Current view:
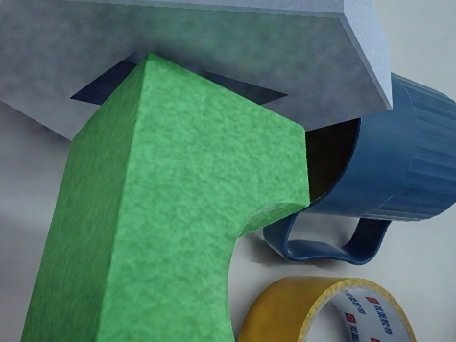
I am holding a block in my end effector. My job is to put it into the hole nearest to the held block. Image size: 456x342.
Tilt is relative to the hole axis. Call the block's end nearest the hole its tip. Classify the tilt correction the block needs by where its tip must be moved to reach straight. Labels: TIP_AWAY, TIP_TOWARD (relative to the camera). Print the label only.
TIP_TOWARD
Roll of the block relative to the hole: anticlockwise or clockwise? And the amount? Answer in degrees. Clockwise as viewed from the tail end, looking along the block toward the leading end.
1° anticlockwise
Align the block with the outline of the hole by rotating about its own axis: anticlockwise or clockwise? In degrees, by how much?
1° clockwise
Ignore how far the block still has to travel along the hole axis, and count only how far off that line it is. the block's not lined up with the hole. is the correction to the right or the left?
to the left
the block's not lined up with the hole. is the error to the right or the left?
to the right
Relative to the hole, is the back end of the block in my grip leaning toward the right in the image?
No
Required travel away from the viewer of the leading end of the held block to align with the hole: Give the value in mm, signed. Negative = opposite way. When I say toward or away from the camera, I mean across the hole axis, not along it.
8.0
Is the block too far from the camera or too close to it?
Too close to the camera, by 8.0 mm.
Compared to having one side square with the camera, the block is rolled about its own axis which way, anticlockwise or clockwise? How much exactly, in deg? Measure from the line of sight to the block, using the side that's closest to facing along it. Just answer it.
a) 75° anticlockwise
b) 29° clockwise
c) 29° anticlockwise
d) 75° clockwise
b
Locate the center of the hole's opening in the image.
[173, 96]
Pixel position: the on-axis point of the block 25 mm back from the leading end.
[173, 209]
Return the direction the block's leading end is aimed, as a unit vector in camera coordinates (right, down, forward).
[0.10, -0.80, 0.59]
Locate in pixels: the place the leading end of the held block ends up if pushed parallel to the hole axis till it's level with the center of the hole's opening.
[185, 88]
